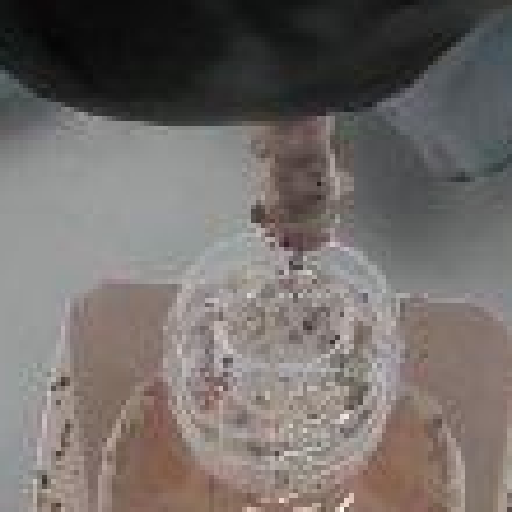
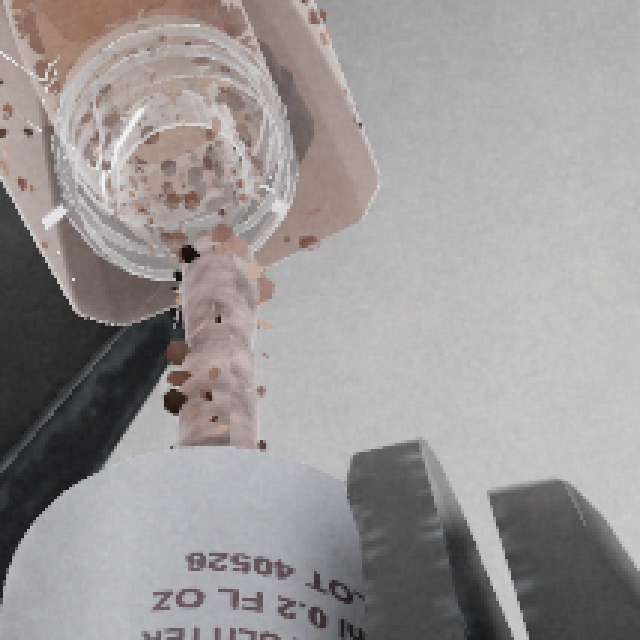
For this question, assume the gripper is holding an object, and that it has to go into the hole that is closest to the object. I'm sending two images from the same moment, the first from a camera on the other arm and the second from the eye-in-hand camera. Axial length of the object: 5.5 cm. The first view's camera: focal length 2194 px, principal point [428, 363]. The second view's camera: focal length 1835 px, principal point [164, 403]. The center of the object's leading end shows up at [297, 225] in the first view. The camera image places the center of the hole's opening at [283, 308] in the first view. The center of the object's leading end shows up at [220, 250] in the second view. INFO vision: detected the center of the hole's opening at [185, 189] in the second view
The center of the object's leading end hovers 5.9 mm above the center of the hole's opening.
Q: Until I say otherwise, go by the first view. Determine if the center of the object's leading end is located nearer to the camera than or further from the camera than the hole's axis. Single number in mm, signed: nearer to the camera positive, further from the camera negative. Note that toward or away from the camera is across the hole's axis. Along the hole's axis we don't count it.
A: -0.5
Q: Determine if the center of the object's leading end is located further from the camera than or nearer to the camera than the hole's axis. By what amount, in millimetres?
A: further, 0.5 mm
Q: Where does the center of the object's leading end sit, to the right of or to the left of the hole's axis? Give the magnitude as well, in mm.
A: right, 0.6 mm
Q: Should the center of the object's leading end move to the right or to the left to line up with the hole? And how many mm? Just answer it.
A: left, 0.6 mm
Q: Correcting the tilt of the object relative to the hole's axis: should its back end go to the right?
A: yes
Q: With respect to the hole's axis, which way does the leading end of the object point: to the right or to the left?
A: right
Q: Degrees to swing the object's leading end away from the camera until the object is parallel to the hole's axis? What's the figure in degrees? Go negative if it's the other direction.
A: -10
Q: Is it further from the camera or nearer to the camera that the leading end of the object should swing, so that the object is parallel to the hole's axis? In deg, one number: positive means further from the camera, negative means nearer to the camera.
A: -10
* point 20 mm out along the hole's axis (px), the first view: [292, 24]
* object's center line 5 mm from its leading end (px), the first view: [293, 172]
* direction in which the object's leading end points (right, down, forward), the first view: [-0.01, 0.42, 0.91]
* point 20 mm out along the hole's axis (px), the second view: [264, 413]
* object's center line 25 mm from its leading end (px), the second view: [212, 605]
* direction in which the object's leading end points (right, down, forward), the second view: [0.04, -0.56, 0.83]
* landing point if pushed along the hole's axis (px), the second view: [199, 193]
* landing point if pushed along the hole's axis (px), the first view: [295, 300]
